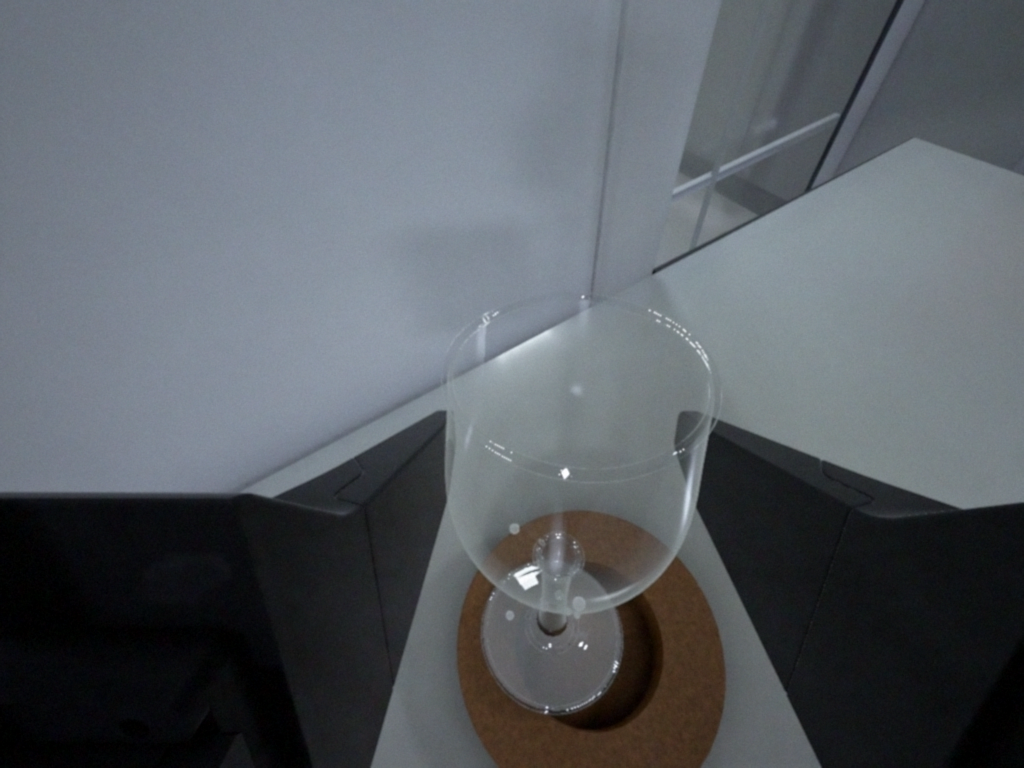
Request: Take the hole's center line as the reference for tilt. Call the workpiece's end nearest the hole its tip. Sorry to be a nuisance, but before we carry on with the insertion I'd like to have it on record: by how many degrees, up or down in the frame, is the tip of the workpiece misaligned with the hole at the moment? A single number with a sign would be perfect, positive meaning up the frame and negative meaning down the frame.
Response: -11°
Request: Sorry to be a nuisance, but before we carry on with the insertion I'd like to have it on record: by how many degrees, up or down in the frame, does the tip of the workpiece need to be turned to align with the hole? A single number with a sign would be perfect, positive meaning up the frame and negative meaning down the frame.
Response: +11°
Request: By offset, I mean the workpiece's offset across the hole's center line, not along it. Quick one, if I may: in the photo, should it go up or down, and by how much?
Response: Down, 2.6 mm
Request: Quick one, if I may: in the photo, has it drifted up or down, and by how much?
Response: Up, 2.6 mm
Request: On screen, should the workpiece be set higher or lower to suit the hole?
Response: lower
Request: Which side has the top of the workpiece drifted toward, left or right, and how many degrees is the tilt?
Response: Right, 2°
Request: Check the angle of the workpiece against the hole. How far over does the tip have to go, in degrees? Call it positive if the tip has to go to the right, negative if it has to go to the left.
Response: +2°
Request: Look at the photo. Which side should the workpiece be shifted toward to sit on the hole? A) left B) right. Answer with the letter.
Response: B
